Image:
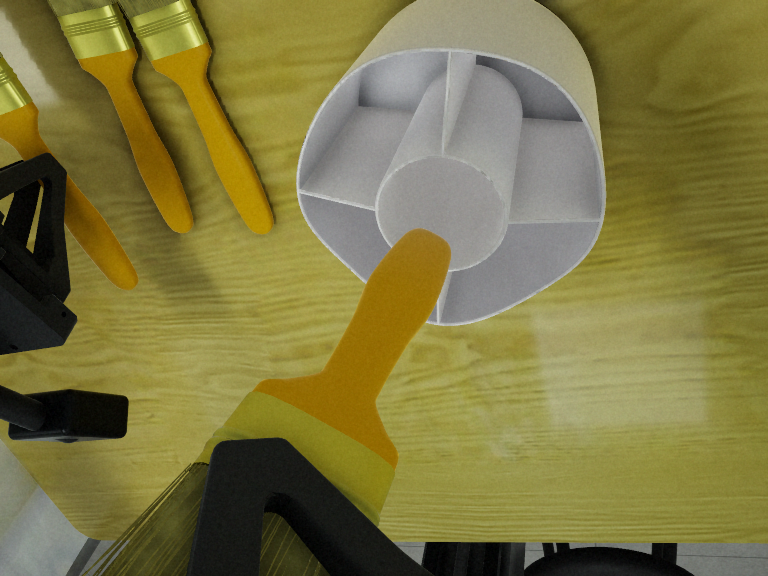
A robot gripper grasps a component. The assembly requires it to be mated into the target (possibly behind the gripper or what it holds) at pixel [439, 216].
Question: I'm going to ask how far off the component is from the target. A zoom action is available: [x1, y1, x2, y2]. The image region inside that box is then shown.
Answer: [290, 30, 560, 300]
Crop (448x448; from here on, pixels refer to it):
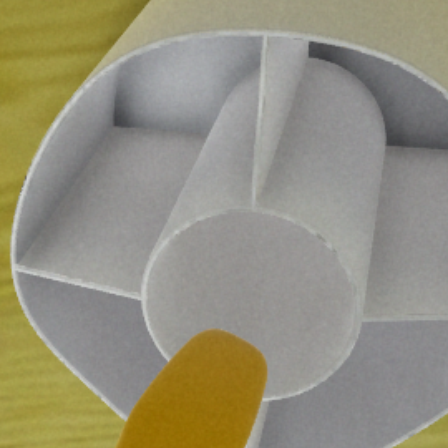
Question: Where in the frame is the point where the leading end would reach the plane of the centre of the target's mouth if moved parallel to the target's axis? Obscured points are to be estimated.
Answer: [247, 309]
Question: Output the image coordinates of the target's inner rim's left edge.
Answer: [148, 280]
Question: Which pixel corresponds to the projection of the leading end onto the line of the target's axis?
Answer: [237, 346]
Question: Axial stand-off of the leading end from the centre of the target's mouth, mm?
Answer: 16.4 mm
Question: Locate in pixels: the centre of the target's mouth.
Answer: [248, 310]
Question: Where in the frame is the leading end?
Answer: [236, 345]
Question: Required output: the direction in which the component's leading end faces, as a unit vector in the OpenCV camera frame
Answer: [0.28, -0.44, 0.85]
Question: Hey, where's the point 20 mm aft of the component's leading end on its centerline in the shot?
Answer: [215, 382]
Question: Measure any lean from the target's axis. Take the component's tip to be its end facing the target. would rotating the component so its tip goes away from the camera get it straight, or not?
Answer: no
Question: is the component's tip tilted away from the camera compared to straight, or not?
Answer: yes
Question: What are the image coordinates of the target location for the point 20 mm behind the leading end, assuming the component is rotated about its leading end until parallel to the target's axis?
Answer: [221, 395]
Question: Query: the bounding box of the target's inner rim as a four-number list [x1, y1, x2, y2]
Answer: [146, 212, 354, 396]
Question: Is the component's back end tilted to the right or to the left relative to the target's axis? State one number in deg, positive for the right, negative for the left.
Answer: -5.5
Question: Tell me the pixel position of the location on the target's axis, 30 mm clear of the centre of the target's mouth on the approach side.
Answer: [227, 379]
